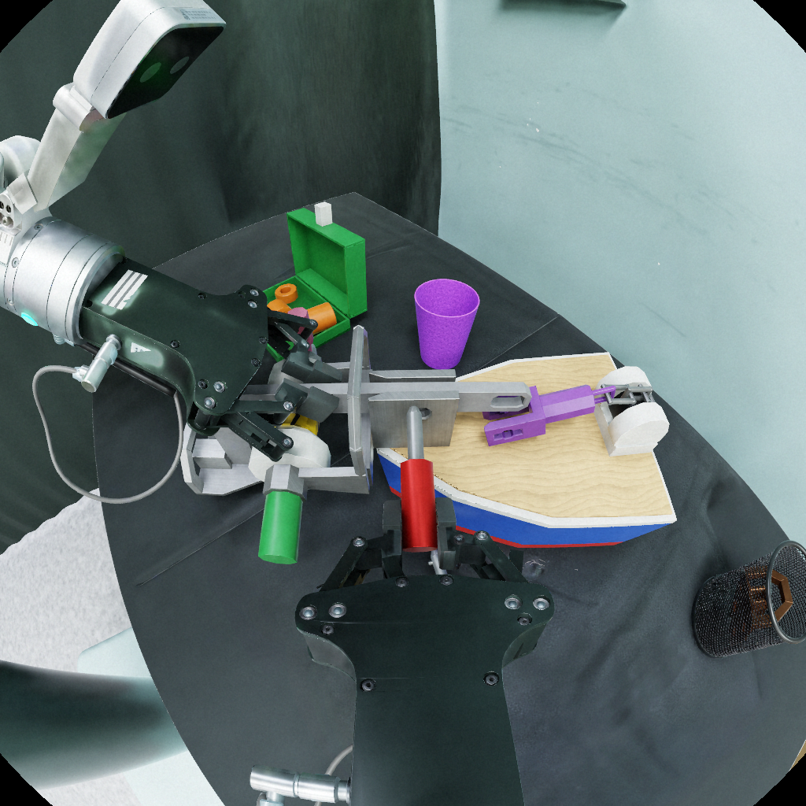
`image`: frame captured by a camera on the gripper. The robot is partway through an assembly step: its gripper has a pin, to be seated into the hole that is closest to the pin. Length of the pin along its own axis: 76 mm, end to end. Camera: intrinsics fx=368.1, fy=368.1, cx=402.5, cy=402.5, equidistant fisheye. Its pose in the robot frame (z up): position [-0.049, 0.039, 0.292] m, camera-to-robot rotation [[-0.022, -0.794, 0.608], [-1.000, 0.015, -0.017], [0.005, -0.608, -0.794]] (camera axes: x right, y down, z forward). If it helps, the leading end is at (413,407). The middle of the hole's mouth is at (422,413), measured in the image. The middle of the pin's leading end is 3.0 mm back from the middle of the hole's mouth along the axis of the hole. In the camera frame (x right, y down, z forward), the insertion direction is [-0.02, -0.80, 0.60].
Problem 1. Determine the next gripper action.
Tilt the pin's tail end 6° to the near side, pivoting on its leading end. Move the pin 0.5 cm right and 1.1 cm to the far side. Then guide it straight in.
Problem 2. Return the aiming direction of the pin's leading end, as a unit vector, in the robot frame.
[0.99, 0.01, 0.10]
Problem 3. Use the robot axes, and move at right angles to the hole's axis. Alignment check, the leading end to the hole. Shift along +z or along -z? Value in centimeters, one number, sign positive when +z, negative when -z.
-1.0
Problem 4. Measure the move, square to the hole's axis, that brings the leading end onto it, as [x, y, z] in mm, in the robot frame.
[0.1, -5.3, -10.2]
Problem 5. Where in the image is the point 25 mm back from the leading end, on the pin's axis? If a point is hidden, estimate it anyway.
(415,449)
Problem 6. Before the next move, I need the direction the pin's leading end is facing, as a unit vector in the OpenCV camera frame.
[-0.03, -0.85, 0.52]
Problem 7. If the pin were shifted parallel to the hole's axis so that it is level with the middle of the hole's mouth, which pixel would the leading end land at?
(413,403)
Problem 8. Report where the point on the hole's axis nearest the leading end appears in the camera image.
(422,418)
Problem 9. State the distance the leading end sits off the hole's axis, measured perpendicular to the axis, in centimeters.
1.1
